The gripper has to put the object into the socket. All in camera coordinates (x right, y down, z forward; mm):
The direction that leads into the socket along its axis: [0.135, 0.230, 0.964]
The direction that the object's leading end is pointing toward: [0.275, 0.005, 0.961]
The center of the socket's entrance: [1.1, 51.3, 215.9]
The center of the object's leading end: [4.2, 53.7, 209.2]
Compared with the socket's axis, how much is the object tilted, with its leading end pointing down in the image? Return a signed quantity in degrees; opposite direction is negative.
-12.6

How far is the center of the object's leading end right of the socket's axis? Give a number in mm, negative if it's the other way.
3.8

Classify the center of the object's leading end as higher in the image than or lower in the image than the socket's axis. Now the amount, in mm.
Lower, 3.8 mm

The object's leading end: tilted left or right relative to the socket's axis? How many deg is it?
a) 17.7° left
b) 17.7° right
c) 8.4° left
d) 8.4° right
d
